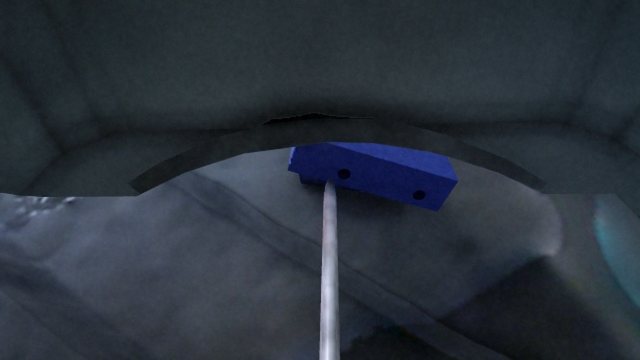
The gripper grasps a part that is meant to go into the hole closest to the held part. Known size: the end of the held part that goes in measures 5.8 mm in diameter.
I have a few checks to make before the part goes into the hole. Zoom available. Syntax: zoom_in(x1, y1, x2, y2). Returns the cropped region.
zoom_in(270, 130, 370, 230)
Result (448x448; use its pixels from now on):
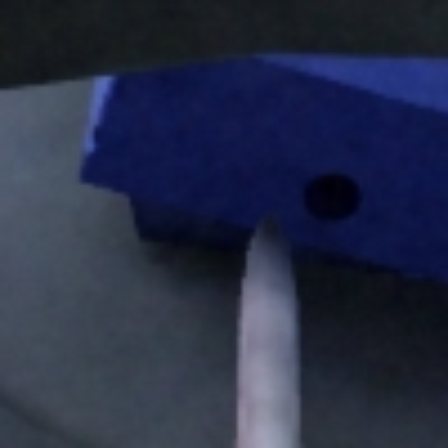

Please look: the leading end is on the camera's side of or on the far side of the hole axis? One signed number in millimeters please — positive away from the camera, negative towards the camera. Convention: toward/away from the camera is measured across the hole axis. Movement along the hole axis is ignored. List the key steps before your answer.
Leading end at [268, 218], hole at [332, 197]
Gap along the axis ≈ 7.5 mm
Pushed straight in, it lands at [269, 180]
Its miss has a component of 19.0 px towards the camera
Scale that way ≈ 7.19 px/mm
Offset = 19.0 / 7.19 = 2.6 mm
So: -2.6
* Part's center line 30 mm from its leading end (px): [270, 386]
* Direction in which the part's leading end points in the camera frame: [0.02, -0.54, 0.84]
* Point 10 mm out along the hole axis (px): [334, 250]
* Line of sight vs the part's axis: 32°
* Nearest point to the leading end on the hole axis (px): [334, 236]
